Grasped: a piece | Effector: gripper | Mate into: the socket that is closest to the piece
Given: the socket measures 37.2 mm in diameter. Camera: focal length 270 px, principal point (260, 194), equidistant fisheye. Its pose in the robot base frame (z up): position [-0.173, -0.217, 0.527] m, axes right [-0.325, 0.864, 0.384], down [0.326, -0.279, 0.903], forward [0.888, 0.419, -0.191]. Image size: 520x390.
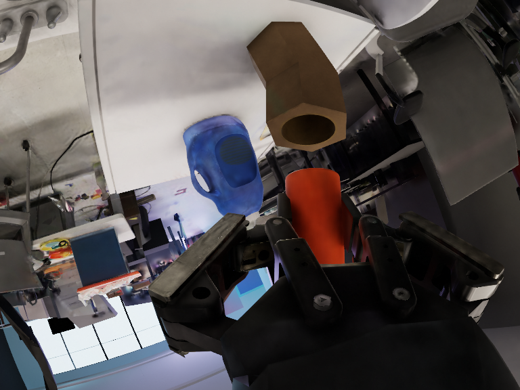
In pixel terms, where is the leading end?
(312, 177)
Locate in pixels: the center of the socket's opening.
(308, 131)
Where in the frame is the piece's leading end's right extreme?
(339, 175)
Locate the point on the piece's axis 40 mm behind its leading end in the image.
(315, 240)
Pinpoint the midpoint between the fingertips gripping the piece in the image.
(311, 206)
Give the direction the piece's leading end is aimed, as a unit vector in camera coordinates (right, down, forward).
[0.01, -0.96, 0.28]
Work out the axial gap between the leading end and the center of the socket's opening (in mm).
34 mm
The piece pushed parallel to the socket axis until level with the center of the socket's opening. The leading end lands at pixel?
(308, 132)
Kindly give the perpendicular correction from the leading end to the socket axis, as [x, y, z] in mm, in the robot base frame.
[-1.9, -1.2, -0.6]
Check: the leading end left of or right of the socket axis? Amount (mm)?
0 mm
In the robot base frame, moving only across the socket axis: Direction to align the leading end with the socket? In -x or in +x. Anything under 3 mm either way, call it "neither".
neither
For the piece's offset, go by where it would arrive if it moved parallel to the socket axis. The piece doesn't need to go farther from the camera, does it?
No, it doesn't.
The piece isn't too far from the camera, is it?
Yes, it is.
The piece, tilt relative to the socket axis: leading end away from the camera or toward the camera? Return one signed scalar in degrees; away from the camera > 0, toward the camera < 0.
-4.3
